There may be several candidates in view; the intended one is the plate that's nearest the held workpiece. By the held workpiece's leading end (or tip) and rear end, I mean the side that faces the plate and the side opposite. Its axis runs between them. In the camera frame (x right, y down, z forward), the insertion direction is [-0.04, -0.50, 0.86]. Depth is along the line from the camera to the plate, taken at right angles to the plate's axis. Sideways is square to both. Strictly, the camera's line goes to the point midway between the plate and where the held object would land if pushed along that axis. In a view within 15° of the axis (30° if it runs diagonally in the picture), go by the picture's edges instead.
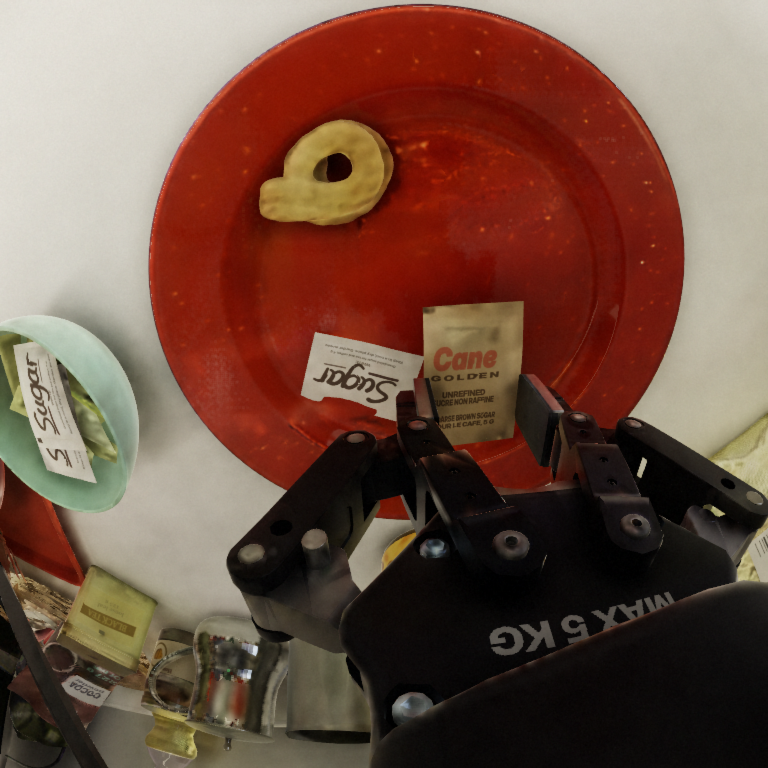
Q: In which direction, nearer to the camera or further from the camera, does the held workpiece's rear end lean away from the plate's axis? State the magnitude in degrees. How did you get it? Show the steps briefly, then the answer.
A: Leading end at (472, 377)
10 mm back along its center line: (476, 387)
If it were straight, that would be at (478, 390)
The difference has a component of 3.0 px nearer to the camera
At about 2.15 px/mm, that's 3.0 / 2.15 = 1.4 mm
Its rear end leans asin(1.4 / 10) = 8° that way, so its leading end points further from the camera
Final answer: Nearer, 8°

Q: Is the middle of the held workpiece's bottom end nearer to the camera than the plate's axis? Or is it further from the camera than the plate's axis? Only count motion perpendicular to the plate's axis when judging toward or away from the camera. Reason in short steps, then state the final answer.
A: Leading end at (472, 377), plate at (440, 314)
Gap along the axis ≈ 20.1 mm
Pushed straight in, it lands at (462, 355)
Its miss has a component of 46.3 px further from the camera
Scale that way ≈ 2.07 px/mm
Offset = 46.3 / 2.07 = 22.4 mm
Final answer: Further
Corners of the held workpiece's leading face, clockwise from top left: (422, 302), (524, 301), (512, 440), (423, 444)
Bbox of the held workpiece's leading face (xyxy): [422, 301, 524, 444]
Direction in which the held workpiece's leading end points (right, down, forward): [0.03, -0.39, 0.92]
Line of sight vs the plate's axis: 22°
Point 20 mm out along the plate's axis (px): (449, 332)
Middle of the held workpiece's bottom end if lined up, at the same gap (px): (449, 332)
